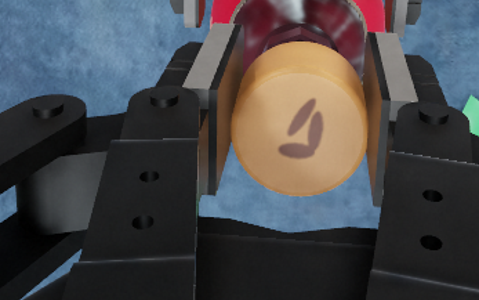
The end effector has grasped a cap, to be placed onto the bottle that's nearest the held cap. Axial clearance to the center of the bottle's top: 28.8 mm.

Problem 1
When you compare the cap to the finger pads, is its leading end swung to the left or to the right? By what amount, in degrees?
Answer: left, 1 degree
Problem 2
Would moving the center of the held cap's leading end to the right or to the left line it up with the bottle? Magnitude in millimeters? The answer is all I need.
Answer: left, 0.4 mm
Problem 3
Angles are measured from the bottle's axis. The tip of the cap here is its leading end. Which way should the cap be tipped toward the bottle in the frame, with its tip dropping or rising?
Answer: dropping
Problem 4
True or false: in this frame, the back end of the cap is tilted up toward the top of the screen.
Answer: False
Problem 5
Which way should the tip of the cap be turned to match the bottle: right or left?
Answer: Left
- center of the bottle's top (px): (298, 78)
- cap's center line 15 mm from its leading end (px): (299, 128)
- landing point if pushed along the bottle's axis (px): (299, 76)
